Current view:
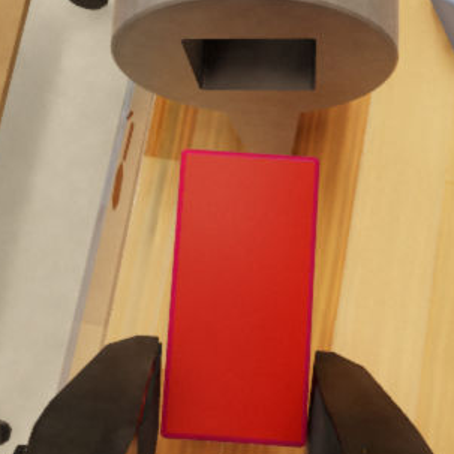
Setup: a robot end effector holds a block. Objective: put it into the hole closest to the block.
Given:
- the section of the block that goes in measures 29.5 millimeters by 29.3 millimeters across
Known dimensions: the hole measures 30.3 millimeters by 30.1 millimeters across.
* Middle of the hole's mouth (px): [252, 66]
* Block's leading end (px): [248, 166]
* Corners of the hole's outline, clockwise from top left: [179, 39], [316, 38], [315, 90], [200, 90]
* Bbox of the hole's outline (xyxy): [179, 38, 316, 90]
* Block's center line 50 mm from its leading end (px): [234, 385]
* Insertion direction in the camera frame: [0.06, -0.98, 0.19]
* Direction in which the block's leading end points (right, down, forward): [0.07, -0.99, 0.12]
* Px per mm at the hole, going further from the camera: 1.7
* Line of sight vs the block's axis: 78°
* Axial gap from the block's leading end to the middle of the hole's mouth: 26 mm
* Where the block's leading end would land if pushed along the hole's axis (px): [253, 62]
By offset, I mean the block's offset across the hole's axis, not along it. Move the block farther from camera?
Yes
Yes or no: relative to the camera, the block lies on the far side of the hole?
No
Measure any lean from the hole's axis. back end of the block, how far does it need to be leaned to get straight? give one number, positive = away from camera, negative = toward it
-4°
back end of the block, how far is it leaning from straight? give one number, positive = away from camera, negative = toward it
+4°
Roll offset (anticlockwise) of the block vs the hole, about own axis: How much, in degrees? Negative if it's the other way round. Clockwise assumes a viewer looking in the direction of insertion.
-8
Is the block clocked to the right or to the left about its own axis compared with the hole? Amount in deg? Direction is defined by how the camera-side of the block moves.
Right, 8°
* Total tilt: 4°
